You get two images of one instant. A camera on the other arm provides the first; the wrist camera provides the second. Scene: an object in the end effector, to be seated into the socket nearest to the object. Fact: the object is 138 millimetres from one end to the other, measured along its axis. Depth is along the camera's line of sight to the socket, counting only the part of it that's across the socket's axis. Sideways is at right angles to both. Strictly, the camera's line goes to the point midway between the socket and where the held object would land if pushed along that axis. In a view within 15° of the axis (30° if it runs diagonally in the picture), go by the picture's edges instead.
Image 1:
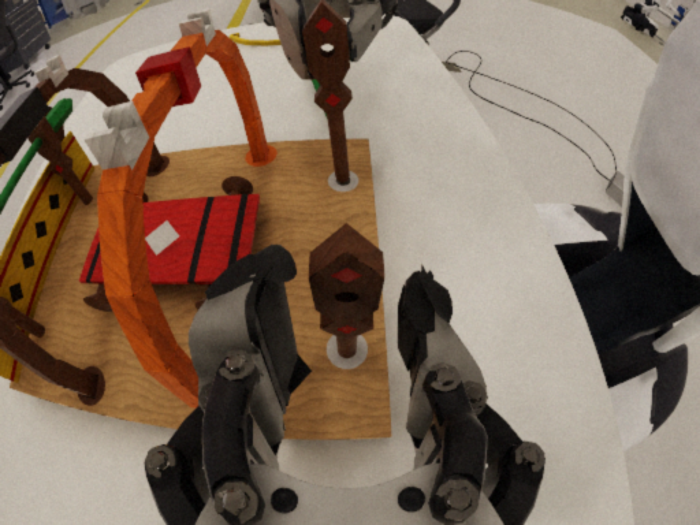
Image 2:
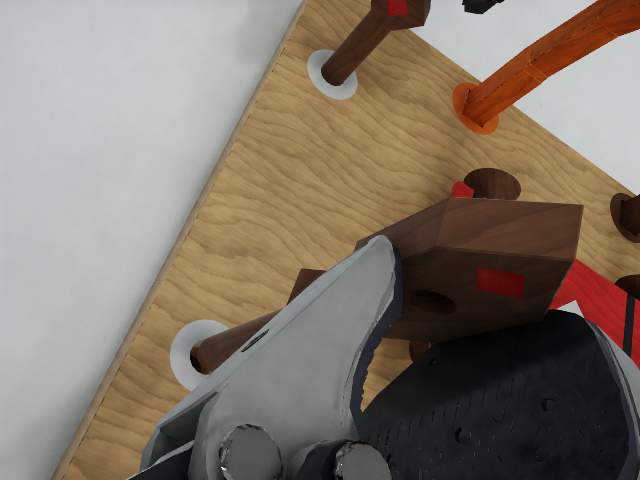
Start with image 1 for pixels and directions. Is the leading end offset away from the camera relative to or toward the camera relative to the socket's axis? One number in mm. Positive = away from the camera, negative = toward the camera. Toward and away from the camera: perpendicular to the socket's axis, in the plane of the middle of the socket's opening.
-0.2
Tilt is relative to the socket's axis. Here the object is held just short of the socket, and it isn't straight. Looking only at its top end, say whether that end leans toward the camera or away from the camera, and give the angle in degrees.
Away from the camera, 2°
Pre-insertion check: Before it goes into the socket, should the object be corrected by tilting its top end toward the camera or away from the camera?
Its top end should be tilted 2° toward the camera.
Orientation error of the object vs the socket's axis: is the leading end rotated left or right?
Right
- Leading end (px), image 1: [342, 178]
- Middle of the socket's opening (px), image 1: [343, 180]
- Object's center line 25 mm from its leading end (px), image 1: [339, 154]
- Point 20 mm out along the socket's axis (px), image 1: [343, 161]
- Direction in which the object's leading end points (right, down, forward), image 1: [0.07, 0.53, 0.85]
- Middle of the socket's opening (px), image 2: [207, 356]
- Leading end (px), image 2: [210, 355]
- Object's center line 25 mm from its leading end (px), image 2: [243, 344]
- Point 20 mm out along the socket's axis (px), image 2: [229, 343]
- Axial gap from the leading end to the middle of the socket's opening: 1.8 mm
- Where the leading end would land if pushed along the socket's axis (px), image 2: [208, 356]
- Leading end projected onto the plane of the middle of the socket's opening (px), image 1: [342, 180]
